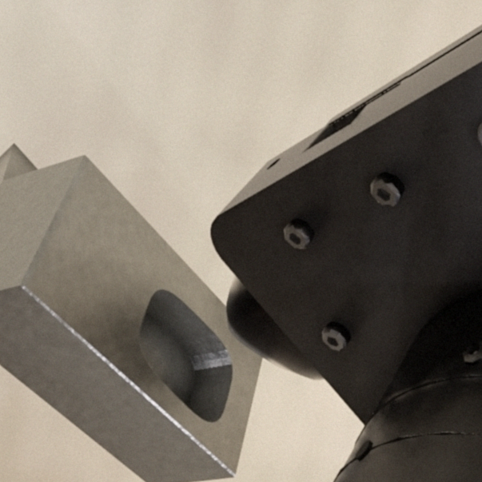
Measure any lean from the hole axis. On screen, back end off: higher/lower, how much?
Higher, 12°
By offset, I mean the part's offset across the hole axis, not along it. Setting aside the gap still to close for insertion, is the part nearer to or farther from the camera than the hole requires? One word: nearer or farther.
farther
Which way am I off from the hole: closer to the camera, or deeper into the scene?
Deeper into the scene.
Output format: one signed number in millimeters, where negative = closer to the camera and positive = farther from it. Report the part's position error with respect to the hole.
18.4
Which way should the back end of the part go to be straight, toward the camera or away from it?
Away from the camera, by 17°.
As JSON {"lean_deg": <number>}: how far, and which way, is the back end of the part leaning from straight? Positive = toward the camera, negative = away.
{"lean_deg": 17}
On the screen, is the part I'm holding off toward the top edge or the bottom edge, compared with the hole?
top
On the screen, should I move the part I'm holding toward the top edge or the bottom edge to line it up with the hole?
bottom
